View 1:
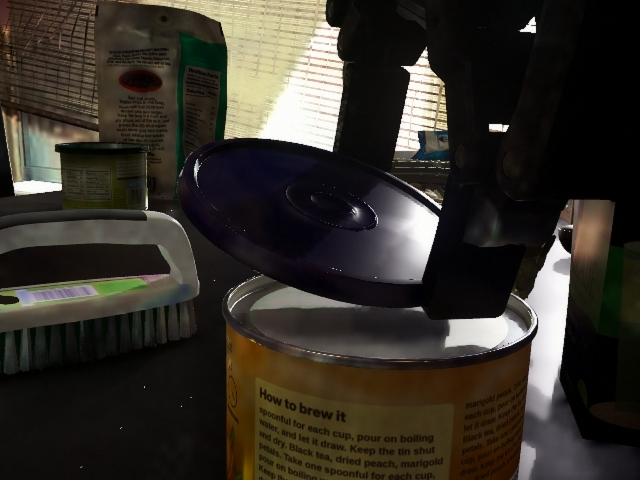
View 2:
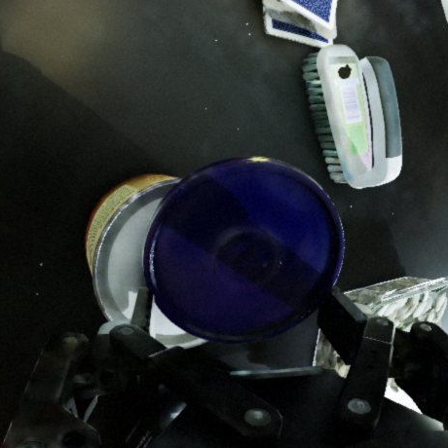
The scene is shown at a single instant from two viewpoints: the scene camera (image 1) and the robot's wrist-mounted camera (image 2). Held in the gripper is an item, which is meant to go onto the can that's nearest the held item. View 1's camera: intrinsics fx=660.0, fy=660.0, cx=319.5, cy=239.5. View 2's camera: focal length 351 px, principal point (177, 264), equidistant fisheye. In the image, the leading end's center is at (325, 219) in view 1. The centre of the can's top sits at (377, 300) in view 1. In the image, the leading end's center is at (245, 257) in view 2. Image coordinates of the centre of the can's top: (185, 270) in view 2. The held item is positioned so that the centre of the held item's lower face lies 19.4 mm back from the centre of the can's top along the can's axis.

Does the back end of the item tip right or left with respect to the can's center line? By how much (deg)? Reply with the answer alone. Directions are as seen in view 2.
Left, 18 deg
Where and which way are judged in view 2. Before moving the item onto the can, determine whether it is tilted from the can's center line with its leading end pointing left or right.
Right
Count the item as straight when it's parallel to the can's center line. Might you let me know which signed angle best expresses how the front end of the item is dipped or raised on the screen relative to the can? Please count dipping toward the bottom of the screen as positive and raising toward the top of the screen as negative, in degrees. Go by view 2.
-11°
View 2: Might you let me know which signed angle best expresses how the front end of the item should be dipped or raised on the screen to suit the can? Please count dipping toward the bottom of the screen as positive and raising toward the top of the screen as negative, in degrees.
+11°
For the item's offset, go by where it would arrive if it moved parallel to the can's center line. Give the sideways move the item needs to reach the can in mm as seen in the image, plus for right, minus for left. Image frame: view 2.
-21.0 mm
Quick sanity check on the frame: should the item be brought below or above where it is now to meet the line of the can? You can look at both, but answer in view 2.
Below
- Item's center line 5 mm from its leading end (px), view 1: (330, 205)
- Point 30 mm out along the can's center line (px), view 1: (382, 194)
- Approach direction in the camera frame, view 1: [-0.03, 0.98, 0.21]
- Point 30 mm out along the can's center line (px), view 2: (211, 293)
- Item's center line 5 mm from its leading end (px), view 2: (247, 263)
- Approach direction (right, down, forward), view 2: [-0.32, -0.29, 0.90]
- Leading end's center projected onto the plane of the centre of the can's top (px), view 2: (225, 247)
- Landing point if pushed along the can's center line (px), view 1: (323, 282)
